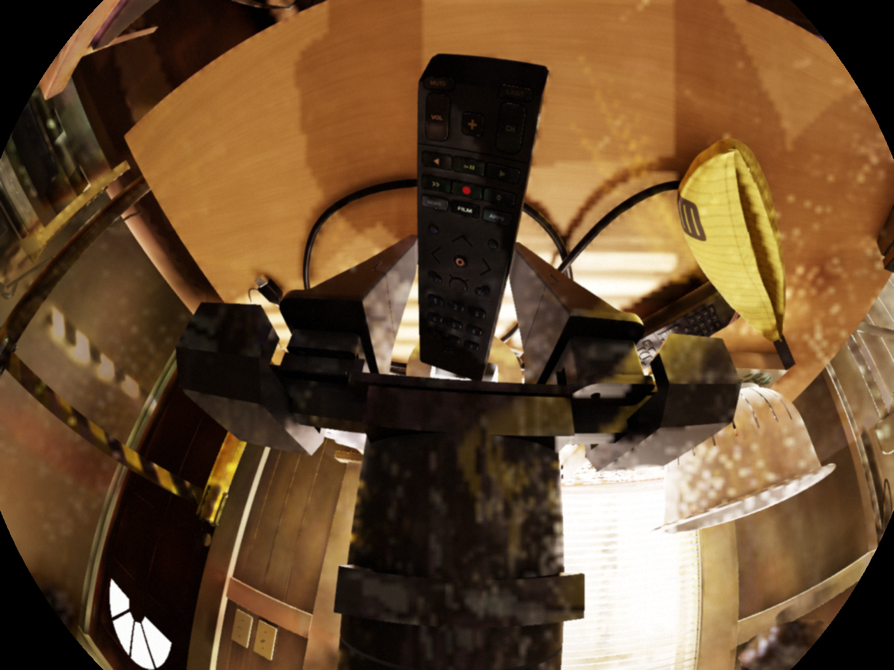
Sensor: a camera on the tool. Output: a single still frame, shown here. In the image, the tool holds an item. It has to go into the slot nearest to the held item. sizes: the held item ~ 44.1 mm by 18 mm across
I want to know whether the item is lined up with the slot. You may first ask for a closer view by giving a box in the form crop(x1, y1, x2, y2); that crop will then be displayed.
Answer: crop(230, 130, 570, 470)
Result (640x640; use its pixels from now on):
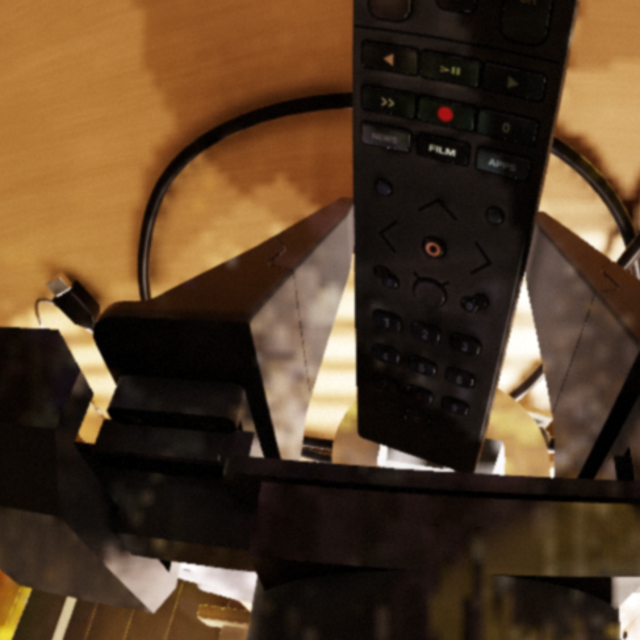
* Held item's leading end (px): (421, 439)
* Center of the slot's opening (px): (443, 454)
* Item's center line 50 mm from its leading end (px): (432, 343)
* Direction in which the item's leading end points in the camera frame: [-0.05, 0.64, 0.77]
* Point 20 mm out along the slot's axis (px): (449, 422)
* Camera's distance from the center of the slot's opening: 23.3 cm
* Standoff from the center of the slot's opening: 9 mm
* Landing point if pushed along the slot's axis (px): (419, 453)
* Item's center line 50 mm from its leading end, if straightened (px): (436, 344)

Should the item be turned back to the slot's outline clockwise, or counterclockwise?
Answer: counterclockwise

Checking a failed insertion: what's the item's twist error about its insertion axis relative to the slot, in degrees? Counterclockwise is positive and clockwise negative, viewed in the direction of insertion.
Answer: -12°

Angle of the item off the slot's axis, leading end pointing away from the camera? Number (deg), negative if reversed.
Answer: 0

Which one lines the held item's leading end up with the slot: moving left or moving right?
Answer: Right

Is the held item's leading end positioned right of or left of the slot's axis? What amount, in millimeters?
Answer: Left, 9 mm

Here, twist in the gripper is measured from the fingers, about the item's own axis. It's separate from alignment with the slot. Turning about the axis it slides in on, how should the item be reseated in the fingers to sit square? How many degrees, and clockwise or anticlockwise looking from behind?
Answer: 18 degrees anticlockwise

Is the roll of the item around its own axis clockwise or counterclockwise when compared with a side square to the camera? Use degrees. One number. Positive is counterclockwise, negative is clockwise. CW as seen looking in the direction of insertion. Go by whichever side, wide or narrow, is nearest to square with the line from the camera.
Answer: -15
